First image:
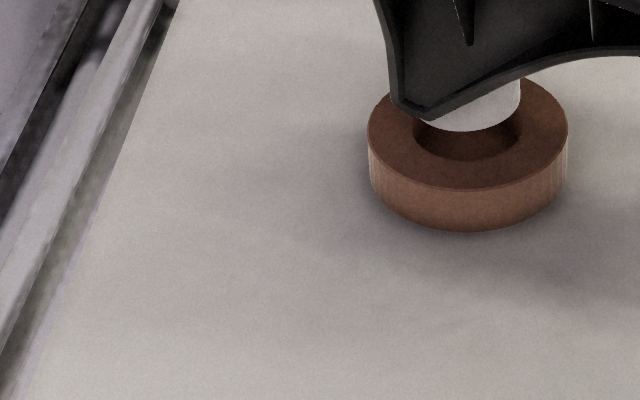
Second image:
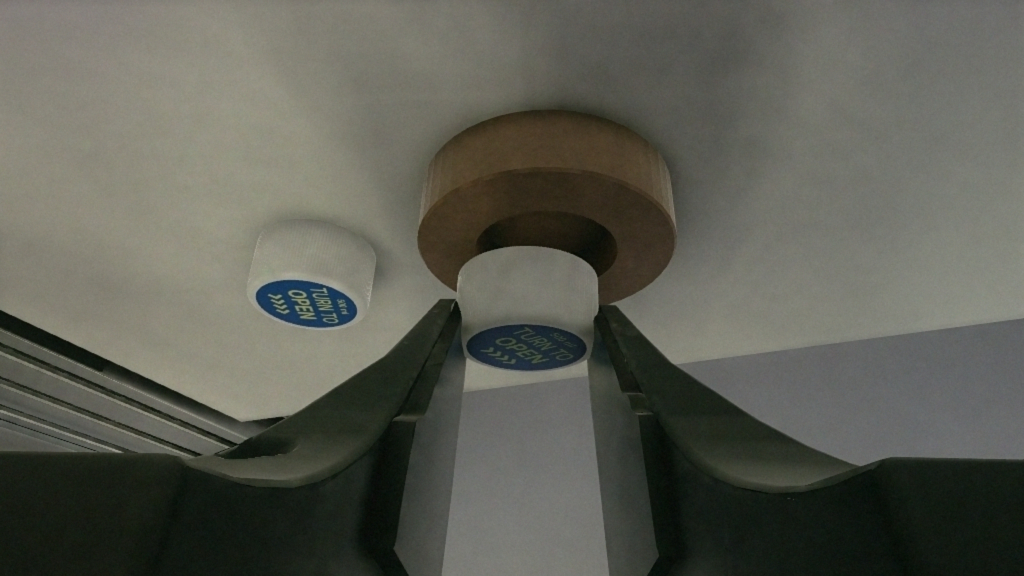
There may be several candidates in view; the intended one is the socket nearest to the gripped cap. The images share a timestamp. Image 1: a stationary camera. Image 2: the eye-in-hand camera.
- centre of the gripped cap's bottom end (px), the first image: (466, 99)
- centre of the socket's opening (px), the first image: (466, 125)
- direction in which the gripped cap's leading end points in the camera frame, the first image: [0.11, 0.77, 0.63]
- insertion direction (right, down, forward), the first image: [0.07, 0.76, 0.65]
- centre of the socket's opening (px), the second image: (545, 253)
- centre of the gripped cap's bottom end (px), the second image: (527, 281)
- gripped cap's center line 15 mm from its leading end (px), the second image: (526, 345)
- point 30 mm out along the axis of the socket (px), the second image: (545, 381)
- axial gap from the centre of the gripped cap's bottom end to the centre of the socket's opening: 5.8 mm
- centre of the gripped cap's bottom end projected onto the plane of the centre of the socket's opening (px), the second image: (527, 258)
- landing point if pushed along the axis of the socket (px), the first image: (466, 115)
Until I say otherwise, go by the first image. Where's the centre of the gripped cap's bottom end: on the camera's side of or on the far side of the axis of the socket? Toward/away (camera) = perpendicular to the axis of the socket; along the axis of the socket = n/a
far side
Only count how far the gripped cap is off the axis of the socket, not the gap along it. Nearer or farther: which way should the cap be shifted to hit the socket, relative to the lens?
Nearer
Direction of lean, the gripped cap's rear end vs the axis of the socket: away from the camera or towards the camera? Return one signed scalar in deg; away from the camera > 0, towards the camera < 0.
+1
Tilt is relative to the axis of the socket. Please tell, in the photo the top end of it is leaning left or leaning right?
left
